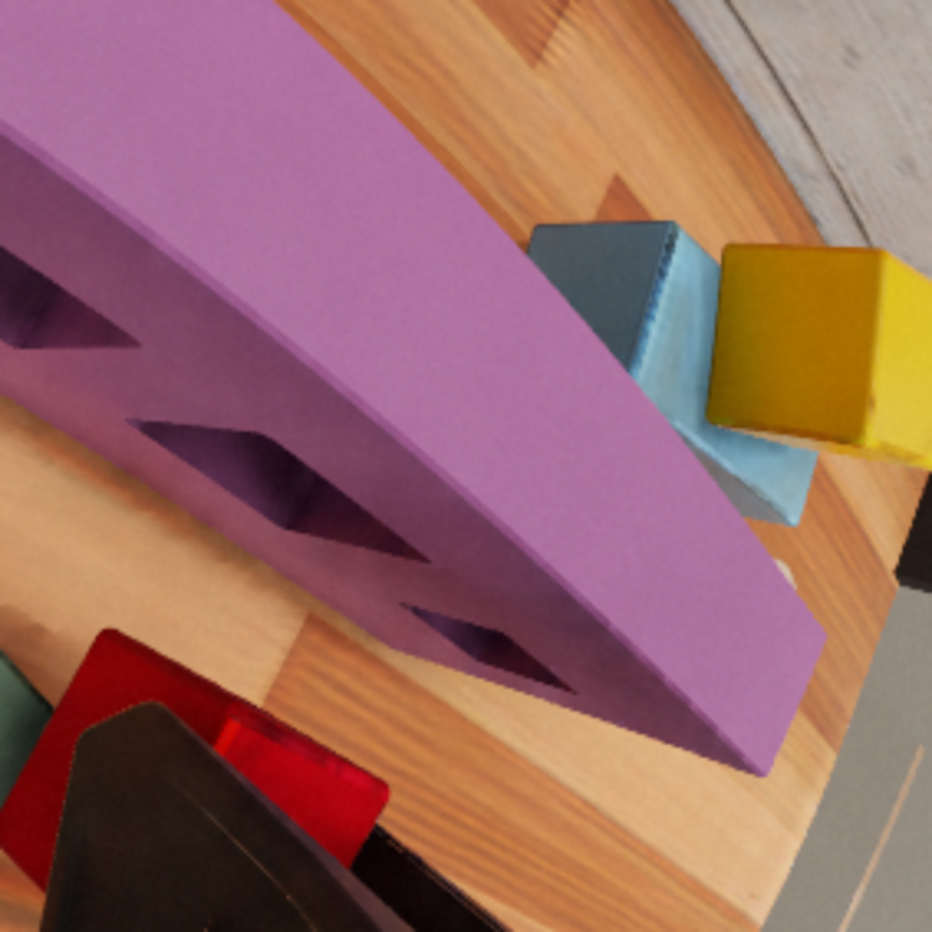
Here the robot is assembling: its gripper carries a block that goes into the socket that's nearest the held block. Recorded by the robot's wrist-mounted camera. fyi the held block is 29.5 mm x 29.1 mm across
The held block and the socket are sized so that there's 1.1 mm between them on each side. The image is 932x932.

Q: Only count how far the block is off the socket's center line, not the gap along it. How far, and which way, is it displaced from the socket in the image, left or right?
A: 9.2 mm right

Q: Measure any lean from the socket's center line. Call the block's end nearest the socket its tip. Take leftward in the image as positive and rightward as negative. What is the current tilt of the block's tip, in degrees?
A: -2°

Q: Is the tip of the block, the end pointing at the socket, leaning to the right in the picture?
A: Yes

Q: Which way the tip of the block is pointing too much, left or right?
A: It points too much to the right.

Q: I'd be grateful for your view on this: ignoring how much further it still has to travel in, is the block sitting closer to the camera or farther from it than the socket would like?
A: closer

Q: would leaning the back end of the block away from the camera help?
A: no

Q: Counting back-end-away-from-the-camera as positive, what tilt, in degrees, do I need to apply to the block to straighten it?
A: -4 degrees
